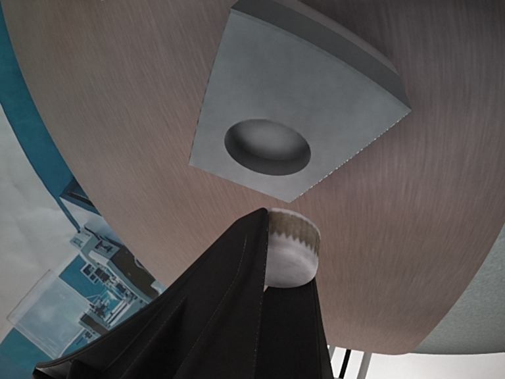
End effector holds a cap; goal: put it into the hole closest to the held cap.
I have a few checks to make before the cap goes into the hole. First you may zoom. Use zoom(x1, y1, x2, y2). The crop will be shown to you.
zoom(190, 60, 420, 290)
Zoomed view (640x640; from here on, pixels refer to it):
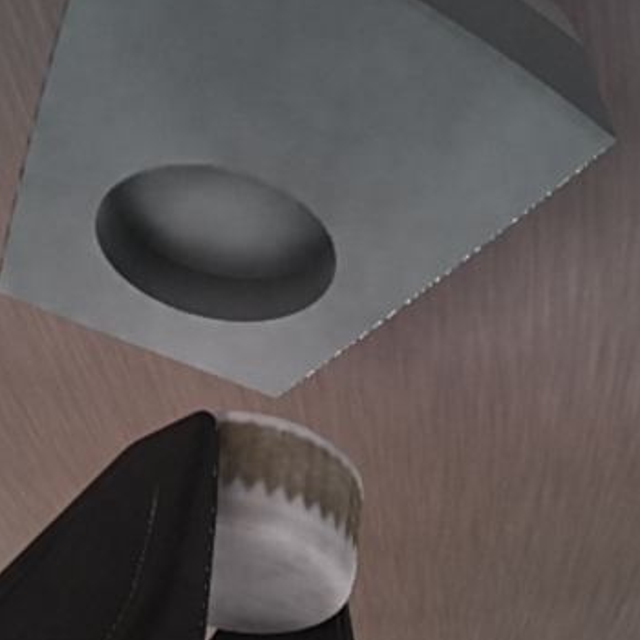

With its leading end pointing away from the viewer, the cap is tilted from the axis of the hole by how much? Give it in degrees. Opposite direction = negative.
18

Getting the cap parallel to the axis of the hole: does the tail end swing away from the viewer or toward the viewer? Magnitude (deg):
18° away

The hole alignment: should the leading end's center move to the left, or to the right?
Left

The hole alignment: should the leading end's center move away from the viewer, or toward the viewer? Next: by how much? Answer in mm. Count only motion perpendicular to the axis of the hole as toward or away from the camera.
7.2 mm toward

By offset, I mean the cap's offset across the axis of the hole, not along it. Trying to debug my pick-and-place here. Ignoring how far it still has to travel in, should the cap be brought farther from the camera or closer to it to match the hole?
Closer

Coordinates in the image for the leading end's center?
(249, 487)

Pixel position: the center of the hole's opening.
(213, 253)

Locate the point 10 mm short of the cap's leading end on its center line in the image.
(236, 550)

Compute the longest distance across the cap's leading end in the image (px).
225

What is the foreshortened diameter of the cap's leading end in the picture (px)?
134

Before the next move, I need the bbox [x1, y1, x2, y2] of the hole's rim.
[95, 164, 336, 322]

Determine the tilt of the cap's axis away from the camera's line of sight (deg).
54

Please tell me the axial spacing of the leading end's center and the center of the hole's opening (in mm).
31.1

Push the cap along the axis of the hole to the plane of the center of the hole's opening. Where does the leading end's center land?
(285, 297)

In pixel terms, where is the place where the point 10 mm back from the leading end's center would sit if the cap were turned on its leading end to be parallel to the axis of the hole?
(234, 559)
